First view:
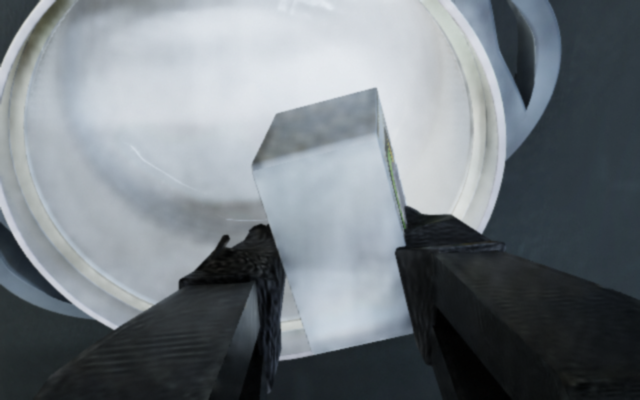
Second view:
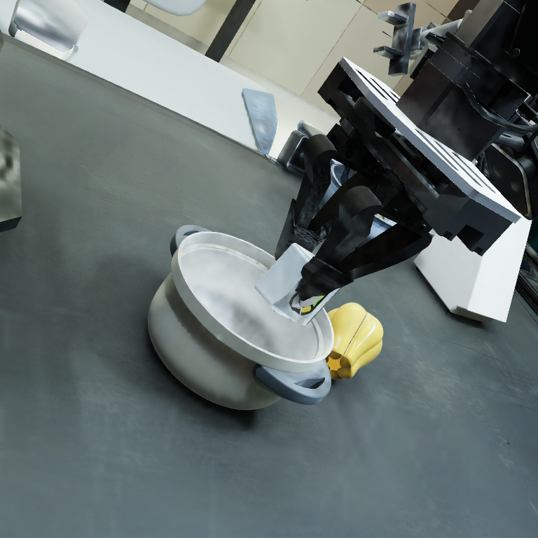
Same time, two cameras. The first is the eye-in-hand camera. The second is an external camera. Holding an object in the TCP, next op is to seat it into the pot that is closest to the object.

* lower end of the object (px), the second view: [279, 307]
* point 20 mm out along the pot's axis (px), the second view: [276, 270]
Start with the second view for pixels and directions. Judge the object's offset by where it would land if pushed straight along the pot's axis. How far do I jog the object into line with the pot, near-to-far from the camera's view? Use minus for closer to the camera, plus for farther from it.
+14.2 mm
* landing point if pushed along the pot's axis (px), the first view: [345, 162]
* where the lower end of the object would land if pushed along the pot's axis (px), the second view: [272, 316]
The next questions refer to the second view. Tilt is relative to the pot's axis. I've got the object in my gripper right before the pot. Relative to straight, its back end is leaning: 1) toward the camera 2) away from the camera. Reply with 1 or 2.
2
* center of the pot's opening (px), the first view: [256, 181]
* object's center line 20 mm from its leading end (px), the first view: [346, 216]
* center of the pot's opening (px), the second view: [259, 293]
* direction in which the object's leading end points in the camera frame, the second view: [-0.66, 0.73, 0.19]
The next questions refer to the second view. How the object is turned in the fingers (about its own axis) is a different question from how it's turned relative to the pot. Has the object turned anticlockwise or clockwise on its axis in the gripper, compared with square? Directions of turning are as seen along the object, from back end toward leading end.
anticlockwise
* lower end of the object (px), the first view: [349, 181]
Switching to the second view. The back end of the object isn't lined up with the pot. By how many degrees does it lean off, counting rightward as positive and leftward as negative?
+4.5°
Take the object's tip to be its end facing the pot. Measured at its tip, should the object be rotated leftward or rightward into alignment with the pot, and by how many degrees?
Rightward, 4.5°
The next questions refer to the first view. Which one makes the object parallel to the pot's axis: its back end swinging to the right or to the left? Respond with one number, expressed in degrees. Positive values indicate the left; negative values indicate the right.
-7.6
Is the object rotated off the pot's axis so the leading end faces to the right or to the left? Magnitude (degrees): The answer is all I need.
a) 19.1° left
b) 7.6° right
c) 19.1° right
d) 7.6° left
b
